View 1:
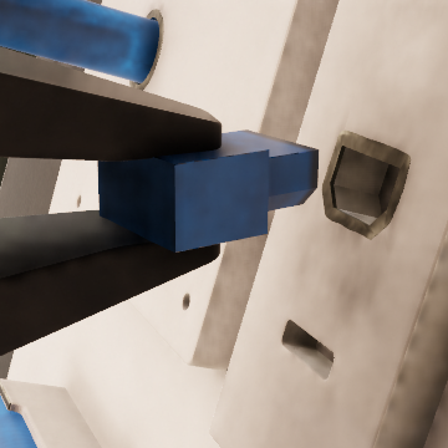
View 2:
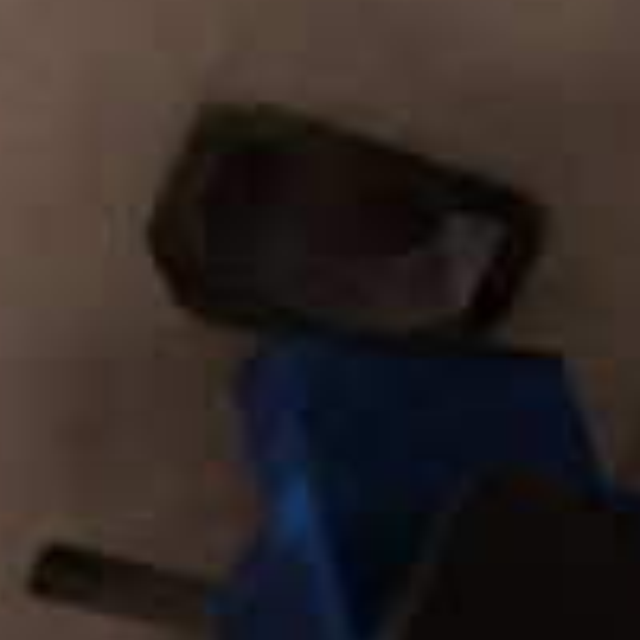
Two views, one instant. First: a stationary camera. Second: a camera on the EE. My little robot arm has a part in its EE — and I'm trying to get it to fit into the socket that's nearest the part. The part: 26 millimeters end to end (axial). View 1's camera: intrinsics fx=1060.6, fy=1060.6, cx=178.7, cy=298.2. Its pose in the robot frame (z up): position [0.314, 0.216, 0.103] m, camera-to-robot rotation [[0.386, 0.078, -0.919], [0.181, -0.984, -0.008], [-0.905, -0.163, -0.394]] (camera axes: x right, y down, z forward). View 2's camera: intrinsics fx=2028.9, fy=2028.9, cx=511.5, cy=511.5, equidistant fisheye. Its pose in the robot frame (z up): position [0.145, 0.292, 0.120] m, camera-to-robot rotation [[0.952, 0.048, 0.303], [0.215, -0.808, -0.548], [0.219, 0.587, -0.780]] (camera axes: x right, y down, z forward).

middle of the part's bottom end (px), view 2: (385, 386)
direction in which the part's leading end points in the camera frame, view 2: [-0.28, -0.83, 0.49]
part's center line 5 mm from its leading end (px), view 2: (409, 463)

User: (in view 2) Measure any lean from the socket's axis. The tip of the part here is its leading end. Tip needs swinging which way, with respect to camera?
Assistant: Away from the camera.

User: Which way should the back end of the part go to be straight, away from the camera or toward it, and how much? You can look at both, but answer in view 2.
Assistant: Toward the camera, 21.9 degrees.
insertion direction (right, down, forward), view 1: [0.90, 0.16, 0.39]
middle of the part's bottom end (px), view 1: (280, 168)
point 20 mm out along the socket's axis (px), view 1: (247, 158)
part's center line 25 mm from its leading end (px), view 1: (137, 191)
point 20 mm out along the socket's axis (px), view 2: (397, 440)
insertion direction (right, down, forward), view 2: [-0.22, -0.59, 0.78]
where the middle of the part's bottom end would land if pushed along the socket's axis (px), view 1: (361, 187)
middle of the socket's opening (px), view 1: (360, 186)
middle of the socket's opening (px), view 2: (339, 251)
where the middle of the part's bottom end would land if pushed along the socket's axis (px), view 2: (344, 255)
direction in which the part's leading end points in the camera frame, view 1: [0.84, -0.19, 0.51]
